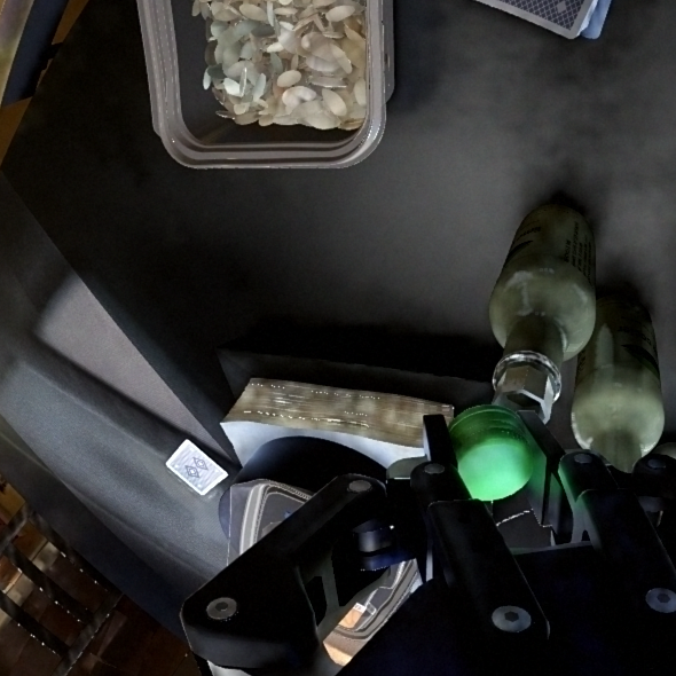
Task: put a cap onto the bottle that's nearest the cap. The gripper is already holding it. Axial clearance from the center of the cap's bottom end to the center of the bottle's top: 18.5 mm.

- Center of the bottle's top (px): (520, 413)
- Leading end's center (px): (483, 434)
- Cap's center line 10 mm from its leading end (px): (488, 456)
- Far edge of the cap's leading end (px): (477, 464)
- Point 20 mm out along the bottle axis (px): (510, 453)
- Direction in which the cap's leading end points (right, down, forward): [-0.01, -0.63, 0.77]
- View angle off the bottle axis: 41°
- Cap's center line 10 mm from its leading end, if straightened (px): (476, 456)
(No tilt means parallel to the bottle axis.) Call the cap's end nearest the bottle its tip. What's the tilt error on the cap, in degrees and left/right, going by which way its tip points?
21° left
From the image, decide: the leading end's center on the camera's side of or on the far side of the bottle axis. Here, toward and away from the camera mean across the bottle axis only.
Camera's side
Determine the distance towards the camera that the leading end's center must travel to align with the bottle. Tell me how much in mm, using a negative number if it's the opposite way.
-3
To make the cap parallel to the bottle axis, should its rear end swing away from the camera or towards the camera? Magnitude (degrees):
6° away
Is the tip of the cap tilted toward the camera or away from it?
away
